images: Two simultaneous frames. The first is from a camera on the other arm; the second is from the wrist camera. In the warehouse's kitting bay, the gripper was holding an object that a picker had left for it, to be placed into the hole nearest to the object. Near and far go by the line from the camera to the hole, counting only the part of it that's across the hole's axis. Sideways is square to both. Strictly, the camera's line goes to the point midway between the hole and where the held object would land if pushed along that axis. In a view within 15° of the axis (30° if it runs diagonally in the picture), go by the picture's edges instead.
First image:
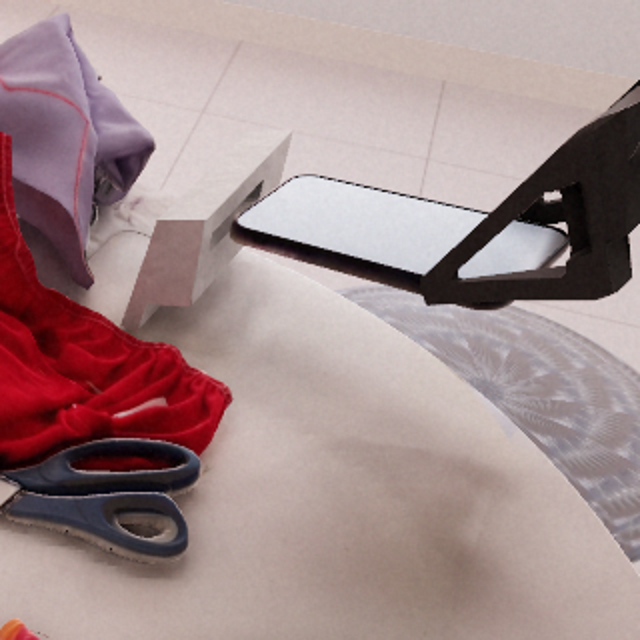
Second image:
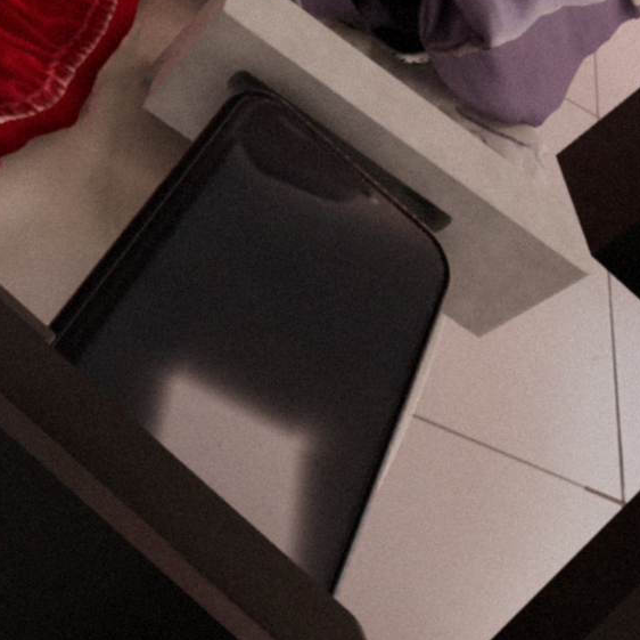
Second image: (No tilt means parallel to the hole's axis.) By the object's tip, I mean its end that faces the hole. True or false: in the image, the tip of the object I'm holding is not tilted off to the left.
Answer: True
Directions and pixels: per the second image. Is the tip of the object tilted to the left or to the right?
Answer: The tip is tilted to the right.
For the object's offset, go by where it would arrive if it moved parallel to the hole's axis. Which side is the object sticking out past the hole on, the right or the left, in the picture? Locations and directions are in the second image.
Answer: right
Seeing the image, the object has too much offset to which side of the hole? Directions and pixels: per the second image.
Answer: The right
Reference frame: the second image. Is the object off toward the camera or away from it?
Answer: toward
